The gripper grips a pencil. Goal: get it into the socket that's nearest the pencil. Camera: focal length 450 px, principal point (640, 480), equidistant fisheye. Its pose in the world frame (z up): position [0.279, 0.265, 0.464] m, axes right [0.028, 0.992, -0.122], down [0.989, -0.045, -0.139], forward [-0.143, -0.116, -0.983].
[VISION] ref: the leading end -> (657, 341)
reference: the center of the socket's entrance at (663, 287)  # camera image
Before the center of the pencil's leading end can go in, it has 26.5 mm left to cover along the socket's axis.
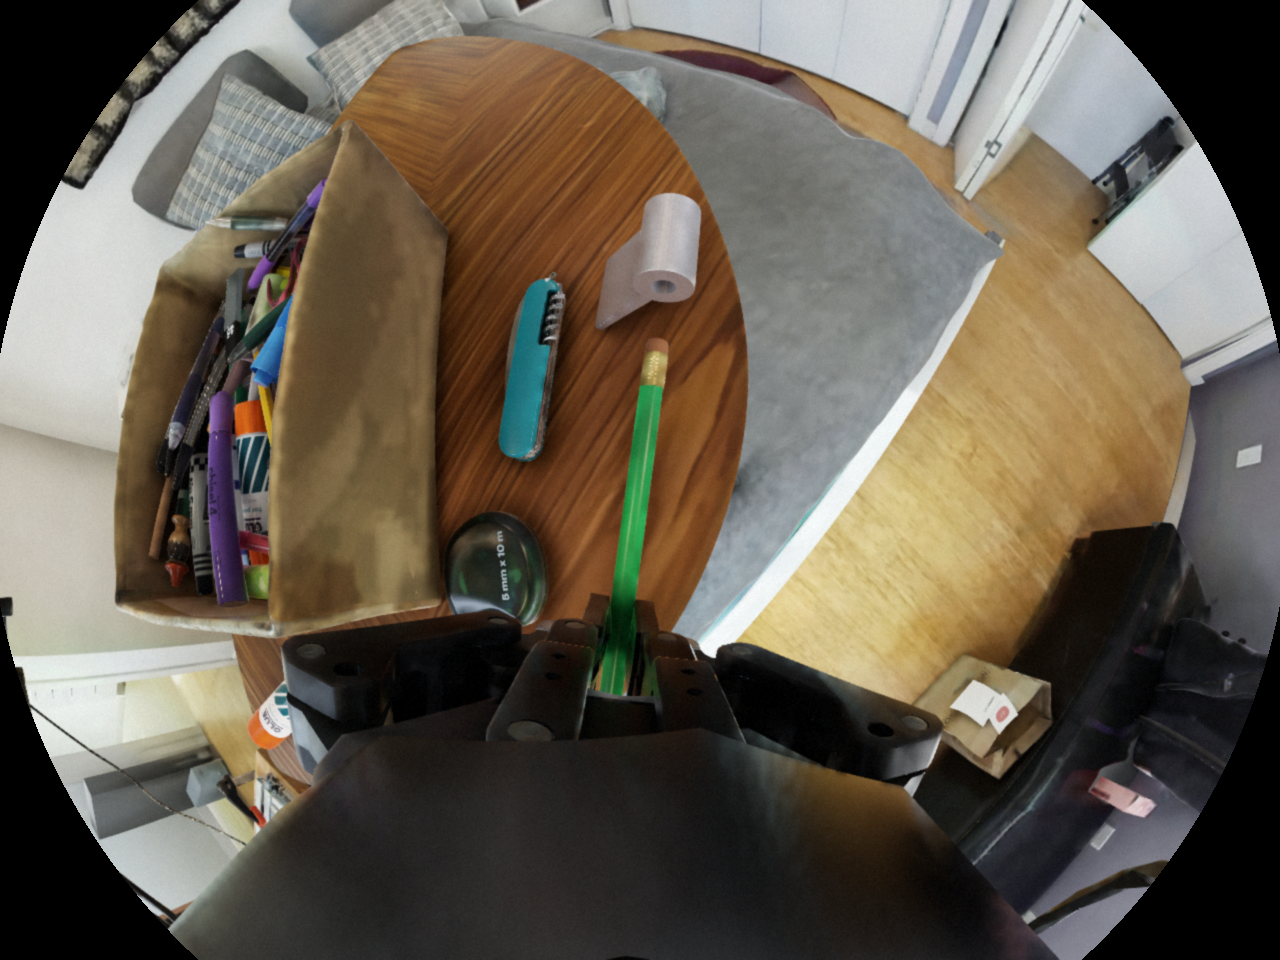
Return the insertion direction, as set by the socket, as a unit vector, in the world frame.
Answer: [-0.99, 0.15, 0.00]
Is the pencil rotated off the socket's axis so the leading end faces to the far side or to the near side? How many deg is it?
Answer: Near side, 1 degree
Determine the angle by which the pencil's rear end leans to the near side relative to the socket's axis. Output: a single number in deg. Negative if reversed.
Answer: -1
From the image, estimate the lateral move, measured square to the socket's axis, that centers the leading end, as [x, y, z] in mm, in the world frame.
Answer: [-0.1, -0.8, -3.6]
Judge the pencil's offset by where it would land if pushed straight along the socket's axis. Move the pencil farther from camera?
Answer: Yes
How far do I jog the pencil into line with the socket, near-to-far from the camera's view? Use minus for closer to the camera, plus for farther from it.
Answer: +4 mm
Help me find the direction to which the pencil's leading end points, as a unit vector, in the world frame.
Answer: [-0.99, 0.16, 0.01]
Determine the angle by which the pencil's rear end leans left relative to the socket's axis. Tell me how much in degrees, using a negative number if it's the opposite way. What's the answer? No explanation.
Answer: 0
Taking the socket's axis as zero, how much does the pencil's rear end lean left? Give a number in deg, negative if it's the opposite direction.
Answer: 0
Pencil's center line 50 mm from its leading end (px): (640, 472)
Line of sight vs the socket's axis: 58 degrees
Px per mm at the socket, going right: 2.5
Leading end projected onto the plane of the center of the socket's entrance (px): (665, 282)
